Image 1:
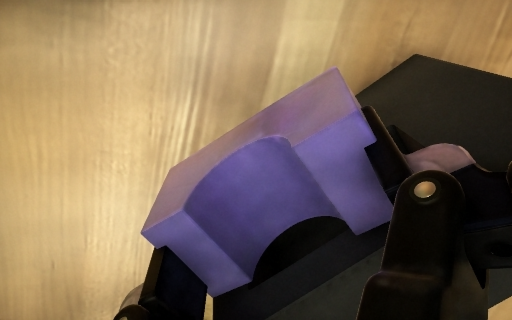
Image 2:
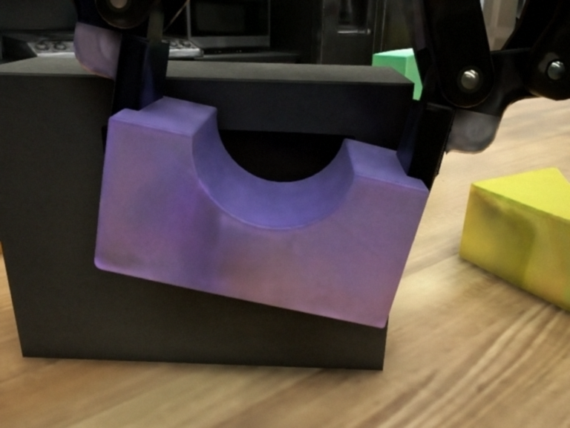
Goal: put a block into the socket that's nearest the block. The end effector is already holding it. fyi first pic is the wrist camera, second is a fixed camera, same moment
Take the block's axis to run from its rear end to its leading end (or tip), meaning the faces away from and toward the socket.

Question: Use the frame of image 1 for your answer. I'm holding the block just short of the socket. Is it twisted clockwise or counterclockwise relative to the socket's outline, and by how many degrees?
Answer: Clockwise, 11 degrees.
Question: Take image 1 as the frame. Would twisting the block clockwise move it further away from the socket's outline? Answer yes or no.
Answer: Yes
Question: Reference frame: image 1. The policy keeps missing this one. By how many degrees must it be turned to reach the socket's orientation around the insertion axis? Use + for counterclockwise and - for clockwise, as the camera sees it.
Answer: 11°
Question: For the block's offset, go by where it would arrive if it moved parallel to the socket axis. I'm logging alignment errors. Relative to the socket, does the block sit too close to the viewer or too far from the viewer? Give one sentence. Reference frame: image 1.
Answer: It sits too close to the viewer.
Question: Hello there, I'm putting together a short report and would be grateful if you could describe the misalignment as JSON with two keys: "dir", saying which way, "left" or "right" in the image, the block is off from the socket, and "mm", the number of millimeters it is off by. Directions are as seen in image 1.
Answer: {"dir": "left", "mm": 11.8}
